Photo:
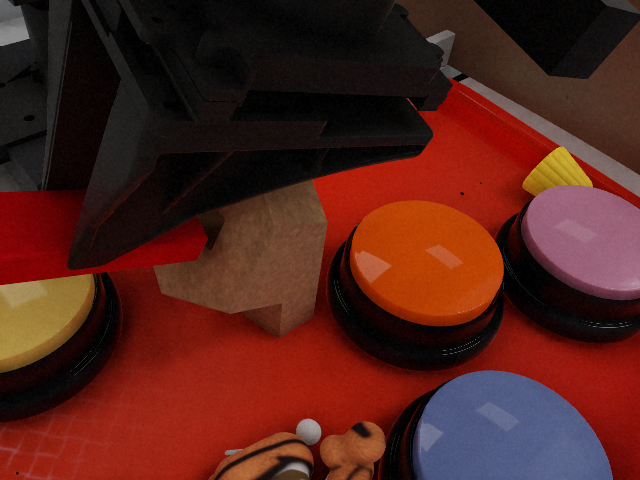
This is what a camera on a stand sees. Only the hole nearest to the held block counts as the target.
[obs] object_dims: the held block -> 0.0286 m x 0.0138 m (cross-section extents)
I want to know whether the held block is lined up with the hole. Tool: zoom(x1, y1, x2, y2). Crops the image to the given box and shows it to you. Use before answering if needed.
zoom(0, 100, 340, 440)
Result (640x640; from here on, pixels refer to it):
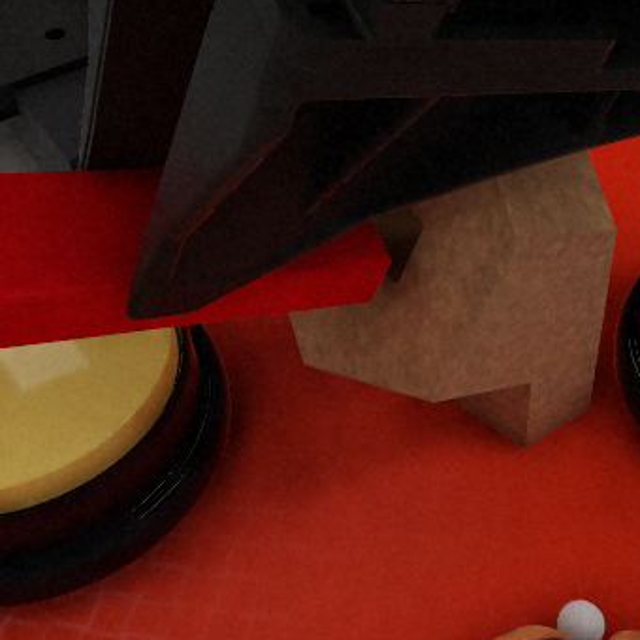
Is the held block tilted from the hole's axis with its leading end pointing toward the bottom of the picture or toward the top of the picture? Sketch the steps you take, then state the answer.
Leading end at [357, 231]
50 mm back along its center line: [107, 250]
If it were straight, that would be at [129, 240]
The difference has a component of 10.2 px toward the bottom of the picture
At about 5.67 px/mm, that's 10.2 / 5.67 = 1.8 mm
Its back end leans asin(1.8 / 50) = 2° that way, so its leading end points toward the top of the picture
Answer: Up
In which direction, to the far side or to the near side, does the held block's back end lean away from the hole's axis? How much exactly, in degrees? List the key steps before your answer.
Leading end at [357, 231]
50 mm back along its center line: [107, 250]
If it were straight, that would be at [129, 240]
The difference has a component of 28.1 px to the far side
At about 2.94 px/mm, that's 28.1 / 2.94 = 9.6 mm
Its back end leans asin(9.6 / 50) = 11° that way, so its leading end points to the near side
Answer: Far side, 11°
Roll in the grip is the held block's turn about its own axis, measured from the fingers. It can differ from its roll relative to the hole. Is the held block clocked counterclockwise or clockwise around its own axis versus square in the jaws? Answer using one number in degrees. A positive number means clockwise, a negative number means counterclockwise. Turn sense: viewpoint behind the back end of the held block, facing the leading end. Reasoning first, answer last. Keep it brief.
Across its leading end, its midline runs from [331, 181] to [383, 283]
Square in the fingers, that would run from [332, 180] to [383, 284]
So it's rolled about 1° counterclockwise
Answer: -1
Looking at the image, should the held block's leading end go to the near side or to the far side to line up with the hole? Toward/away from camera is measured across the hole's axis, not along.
Far side
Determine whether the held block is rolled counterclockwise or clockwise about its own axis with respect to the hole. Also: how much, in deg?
Clockwise, 11°
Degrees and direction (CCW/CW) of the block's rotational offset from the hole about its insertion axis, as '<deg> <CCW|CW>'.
11 CW
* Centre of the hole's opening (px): [370, 212]
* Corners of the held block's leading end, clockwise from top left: [341, 158], [395, 260], [372, 304], [322, 203]
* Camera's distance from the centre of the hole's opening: 24.5 cm
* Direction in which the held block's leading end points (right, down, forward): [0.75, -0.09, 0.65]
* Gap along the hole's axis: 5.6 mm
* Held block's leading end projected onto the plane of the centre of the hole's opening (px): [378, 230]
